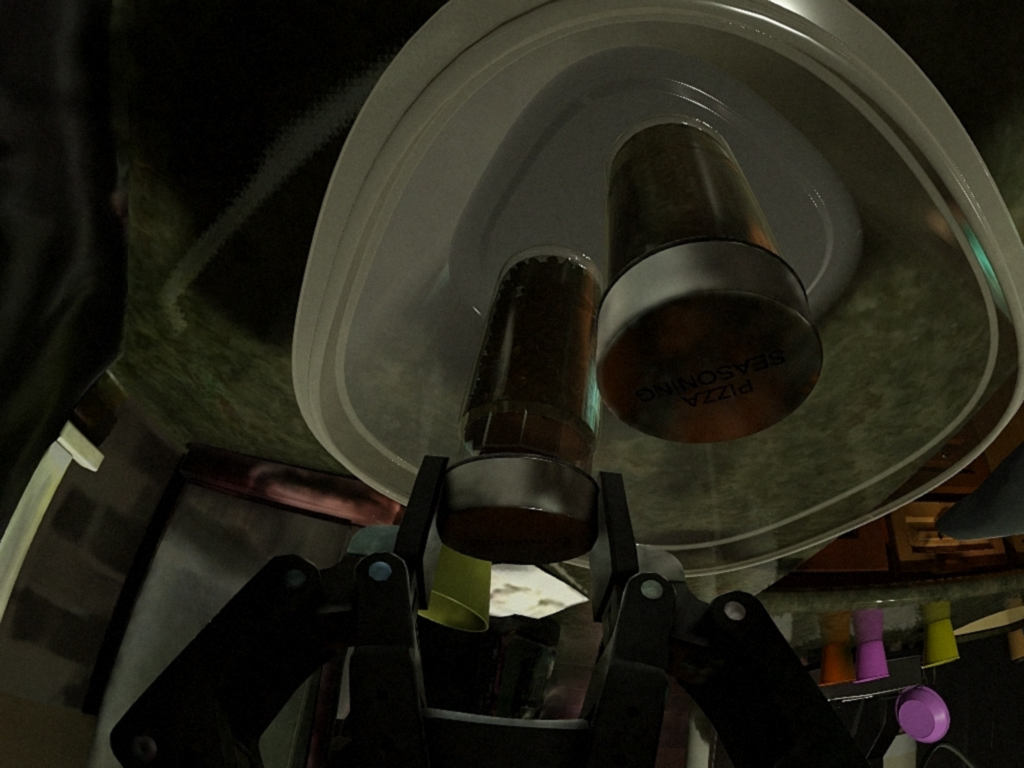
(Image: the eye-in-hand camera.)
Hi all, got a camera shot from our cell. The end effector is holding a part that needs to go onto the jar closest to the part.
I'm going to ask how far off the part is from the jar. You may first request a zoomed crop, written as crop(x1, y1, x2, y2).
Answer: crop(390, 360, 640, 610)
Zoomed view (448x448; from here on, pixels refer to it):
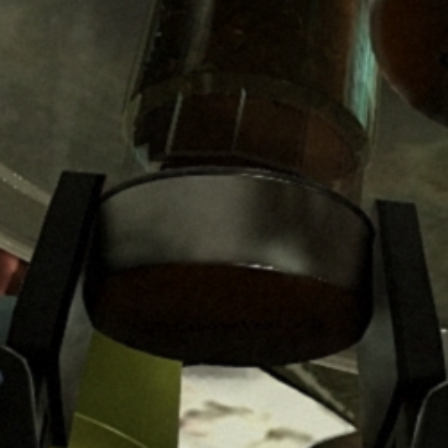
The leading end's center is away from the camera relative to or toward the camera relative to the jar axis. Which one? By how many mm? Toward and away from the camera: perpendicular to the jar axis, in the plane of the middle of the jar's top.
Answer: Away, 3 mm
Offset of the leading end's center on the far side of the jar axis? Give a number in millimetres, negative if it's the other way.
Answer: 3
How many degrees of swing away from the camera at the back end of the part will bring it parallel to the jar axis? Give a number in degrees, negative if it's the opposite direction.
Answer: 1
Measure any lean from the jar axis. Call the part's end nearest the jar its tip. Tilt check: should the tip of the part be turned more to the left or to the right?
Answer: right
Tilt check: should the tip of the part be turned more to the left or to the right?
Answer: right
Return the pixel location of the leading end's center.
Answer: (230, 237)
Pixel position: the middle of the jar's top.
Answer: (234, 216)
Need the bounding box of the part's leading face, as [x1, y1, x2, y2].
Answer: [86, 161, 376, 294]
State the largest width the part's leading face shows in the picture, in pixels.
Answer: 290 px
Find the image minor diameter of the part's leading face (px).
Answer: 130 px
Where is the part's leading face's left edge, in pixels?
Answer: (86, 222)
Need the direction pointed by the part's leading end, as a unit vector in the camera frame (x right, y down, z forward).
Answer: [0.08, -0.77, 0.63]
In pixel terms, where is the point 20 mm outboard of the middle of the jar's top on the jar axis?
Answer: (213, 339)
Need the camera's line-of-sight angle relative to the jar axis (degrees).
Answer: 63°
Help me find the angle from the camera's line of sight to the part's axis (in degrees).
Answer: 64°
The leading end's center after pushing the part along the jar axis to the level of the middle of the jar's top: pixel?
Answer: (232, 226)
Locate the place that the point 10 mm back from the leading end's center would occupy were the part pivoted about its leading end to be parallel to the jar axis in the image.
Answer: (220, 296)
